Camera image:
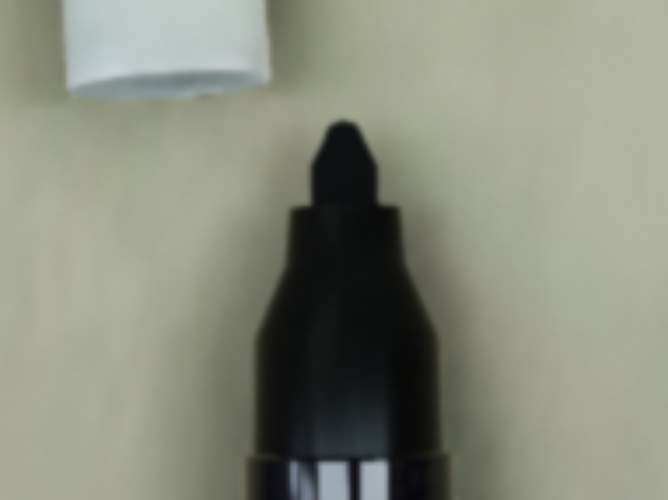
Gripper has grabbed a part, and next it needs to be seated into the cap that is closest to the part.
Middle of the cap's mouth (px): (169, 85)
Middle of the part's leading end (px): (343, 119)
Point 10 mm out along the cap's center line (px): (178, 226)
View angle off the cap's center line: 82°
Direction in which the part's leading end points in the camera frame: [-0.02, -0.98, 0.19]
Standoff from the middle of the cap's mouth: 3.2 mm
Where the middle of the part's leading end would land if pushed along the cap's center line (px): (339, 74)
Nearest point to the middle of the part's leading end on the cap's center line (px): (172, 130)

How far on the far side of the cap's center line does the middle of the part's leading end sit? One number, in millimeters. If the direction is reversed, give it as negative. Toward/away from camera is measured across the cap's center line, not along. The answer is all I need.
0.8

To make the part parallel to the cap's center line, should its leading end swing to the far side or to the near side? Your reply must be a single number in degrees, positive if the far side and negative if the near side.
-1
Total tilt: 4°
